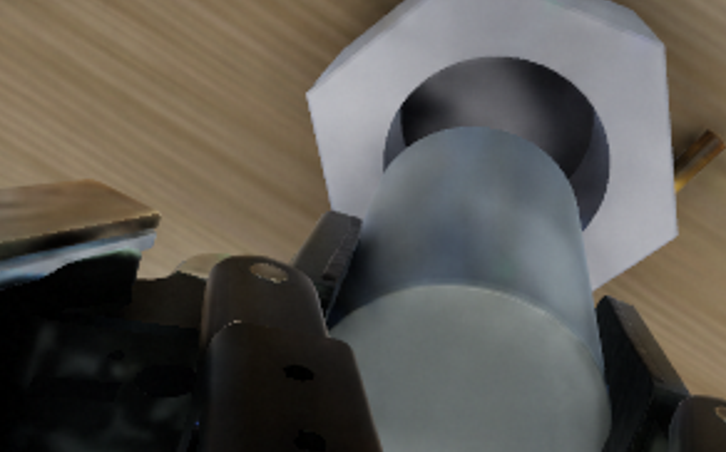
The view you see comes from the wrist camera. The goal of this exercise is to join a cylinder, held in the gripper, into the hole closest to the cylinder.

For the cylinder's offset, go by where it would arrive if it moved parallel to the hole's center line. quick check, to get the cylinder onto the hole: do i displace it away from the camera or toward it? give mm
toward the camera, 11.2 mm

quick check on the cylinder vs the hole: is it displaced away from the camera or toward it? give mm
away from the camera, 11.2 mm

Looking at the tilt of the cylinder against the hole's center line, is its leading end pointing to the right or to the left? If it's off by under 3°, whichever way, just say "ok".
ok
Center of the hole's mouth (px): (496, 167)
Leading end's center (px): (474, 223)
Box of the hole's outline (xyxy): [383, 56, 609, 267]
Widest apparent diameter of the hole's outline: 227 px
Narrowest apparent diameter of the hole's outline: 211 px
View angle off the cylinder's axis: 26.3°
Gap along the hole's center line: 4.2 mm
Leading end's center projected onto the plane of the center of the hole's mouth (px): (475, 215)
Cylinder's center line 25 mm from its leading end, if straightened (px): (470, 281)
